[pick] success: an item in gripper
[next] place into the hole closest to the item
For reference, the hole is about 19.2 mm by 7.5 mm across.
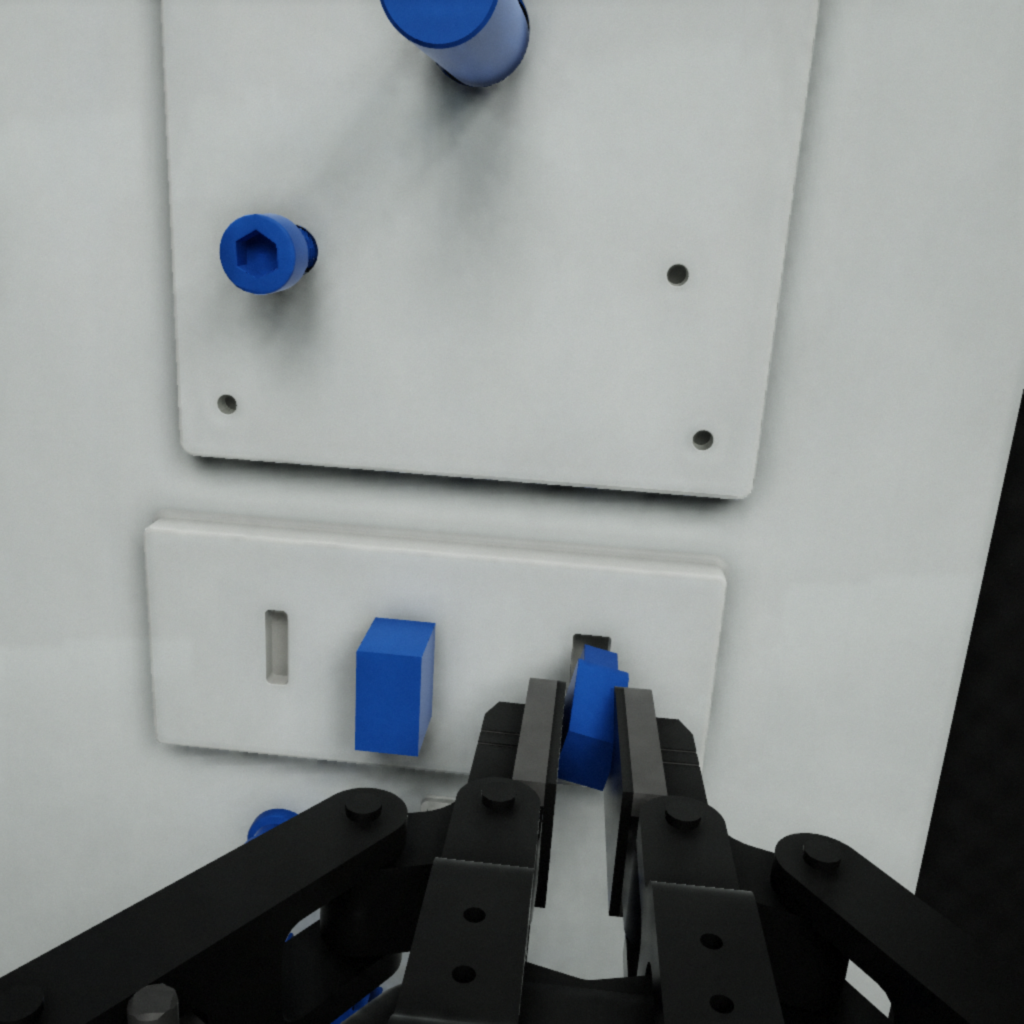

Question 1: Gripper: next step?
Roll the item 14° counterclockwise, as seen from its rear end. Then push it straight in.
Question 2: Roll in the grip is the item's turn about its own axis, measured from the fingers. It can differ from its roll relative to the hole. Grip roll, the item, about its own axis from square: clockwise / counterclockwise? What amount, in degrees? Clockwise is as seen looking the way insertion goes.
clockwise, 12°
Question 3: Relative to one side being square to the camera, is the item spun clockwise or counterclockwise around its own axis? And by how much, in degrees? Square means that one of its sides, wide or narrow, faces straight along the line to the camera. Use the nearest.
clockwise, 16°
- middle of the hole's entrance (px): (588, 680)
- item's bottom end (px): (587, 688)
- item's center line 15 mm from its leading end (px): (586, 728)
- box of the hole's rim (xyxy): [567, 635, 610, 723]
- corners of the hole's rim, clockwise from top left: (572, 635), (610, 637), (604, 723), (567, 721)
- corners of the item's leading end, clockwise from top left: (584, 644), (617, 653), (589, 732), (557, 722)
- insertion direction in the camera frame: [0.09, -0.30, 0.95]
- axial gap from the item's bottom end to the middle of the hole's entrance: 3.7 mm
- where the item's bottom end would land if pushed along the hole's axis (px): (587, 680)
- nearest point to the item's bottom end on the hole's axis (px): (588, 688)
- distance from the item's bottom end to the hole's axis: 0.2 mm
